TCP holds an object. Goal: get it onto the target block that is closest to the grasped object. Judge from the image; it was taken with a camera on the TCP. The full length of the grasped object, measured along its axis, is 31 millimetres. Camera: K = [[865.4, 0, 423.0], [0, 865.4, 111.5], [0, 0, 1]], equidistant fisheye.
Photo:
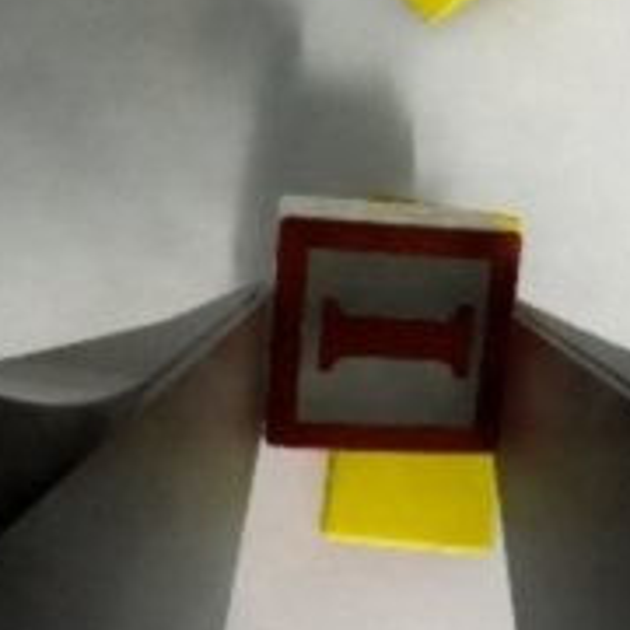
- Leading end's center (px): (368, 295)
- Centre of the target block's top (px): (428, 372)
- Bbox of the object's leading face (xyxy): [266, 193, 472, 388]
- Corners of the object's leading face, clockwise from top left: (279, 193), (472, 208), (454, 388), (266, 379)
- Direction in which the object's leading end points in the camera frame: [-0.16, 0.00, 0.99]
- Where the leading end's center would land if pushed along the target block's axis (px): (361, 307)
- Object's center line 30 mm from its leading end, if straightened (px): (397, 250)
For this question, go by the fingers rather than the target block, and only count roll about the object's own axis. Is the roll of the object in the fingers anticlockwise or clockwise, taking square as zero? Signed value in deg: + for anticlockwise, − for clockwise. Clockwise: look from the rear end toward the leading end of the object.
-0.9
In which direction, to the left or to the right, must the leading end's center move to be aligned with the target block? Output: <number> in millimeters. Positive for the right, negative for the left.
11.4
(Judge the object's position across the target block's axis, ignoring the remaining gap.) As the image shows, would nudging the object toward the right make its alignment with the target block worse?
No
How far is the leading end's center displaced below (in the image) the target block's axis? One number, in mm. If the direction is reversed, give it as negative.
-10.8
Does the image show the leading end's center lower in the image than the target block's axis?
No
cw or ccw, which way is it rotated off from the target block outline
ccw
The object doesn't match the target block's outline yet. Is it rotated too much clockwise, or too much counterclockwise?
It's rotated too much counterclockwise.
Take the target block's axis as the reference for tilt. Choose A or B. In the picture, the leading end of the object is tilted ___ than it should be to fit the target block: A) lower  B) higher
B
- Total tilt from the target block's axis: 22.8 deg
